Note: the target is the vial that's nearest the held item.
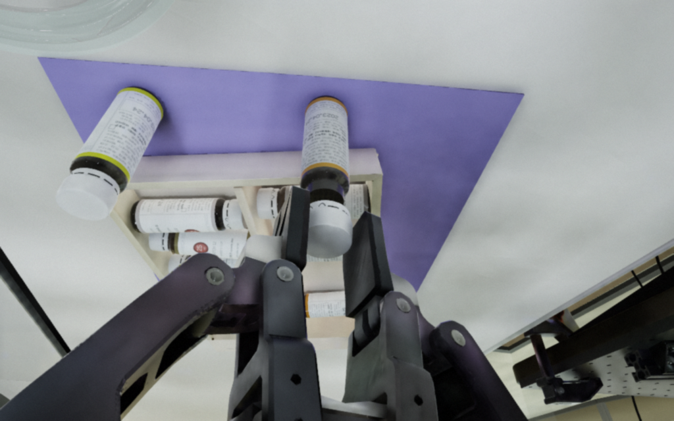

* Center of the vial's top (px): [324, 201]
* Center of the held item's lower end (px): [325, 217]
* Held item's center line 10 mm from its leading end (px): [325, 236]
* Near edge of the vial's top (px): [324, 188]
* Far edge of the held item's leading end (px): [325, 234]
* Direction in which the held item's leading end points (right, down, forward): [0.00, -0.72, 0.70]
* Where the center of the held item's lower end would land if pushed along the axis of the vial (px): [326, 187]
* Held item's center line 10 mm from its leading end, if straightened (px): [325, 237]
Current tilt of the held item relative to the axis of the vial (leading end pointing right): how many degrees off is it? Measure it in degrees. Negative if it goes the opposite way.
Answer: 0.5
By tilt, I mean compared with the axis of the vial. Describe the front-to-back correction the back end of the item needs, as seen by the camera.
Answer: Leaning away from the camera
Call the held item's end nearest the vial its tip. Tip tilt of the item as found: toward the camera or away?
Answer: As found, the tip is tilted 4.2° away from the camera.
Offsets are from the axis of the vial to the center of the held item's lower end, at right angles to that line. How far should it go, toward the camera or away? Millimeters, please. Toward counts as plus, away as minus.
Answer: -9.7 mm
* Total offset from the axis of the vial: 9.7 mm
